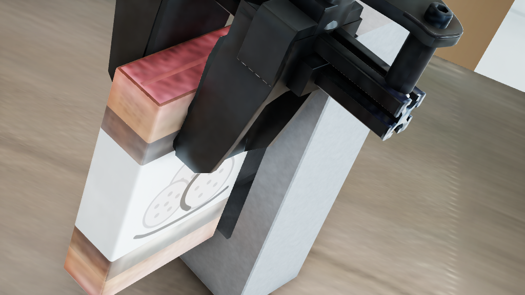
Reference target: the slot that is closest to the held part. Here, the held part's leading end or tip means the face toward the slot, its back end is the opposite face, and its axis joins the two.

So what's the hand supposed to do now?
Tilt the held part's back end 4° away from the viewer, pivoting on its leading end. Move the held part 2.6 mm toward the bottom of the picture. Then slide it straight in.
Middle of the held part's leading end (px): x=229, y=136
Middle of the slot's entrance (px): x=243, y=139
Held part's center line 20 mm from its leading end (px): x=179, y=160
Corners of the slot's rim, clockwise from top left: x=260, y=18, x=303, y=57, x=229, y=241, x=195, y=205
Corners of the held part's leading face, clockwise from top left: x=248, y=16, x=290, y=50, x=212, y=238, x=178, y=206
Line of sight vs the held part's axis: 49°
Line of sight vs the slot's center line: 52°
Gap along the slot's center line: 4.0 mm
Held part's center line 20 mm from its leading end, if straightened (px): x=176, y=160
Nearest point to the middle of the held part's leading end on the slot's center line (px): x=233, y=144
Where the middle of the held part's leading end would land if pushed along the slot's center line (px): x=239, y=131
